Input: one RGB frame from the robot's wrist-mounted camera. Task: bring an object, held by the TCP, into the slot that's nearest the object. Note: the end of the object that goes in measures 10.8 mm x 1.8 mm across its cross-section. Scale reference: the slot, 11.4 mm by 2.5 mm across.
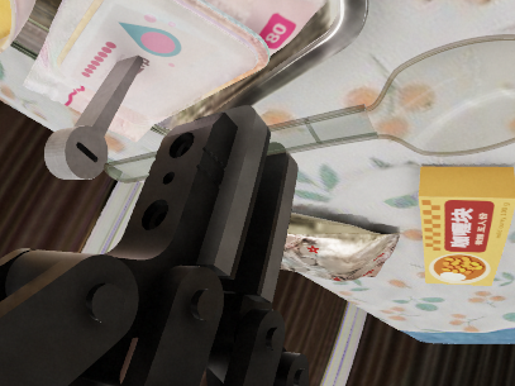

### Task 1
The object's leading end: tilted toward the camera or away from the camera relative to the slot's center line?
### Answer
away
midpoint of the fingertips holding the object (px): (236, 163)
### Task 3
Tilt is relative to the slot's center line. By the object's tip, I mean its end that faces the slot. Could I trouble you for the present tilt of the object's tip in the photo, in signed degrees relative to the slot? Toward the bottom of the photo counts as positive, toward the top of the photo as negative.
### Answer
+8.3°
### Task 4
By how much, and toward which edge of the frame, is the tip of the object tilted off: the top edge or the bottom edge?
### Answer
8.3° toward the bottom edge
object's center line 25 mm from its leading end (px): (160, 163)
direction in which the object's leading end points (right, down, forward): [-0.72, 0.11, 0.69]
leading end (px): (109, 174)
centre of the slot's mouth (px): (87, 152)
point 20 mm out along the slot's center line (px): (122, 150)
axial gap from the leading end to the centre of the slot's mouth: 16 mm
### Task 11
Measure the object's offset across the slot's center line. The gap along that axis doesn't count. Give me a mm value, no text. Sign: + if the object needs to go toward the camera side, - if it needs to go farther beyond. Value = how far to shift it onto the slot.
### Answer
-2
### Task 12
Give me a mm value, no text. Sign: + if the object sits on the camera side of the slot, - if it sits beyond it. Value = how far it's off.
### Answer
2
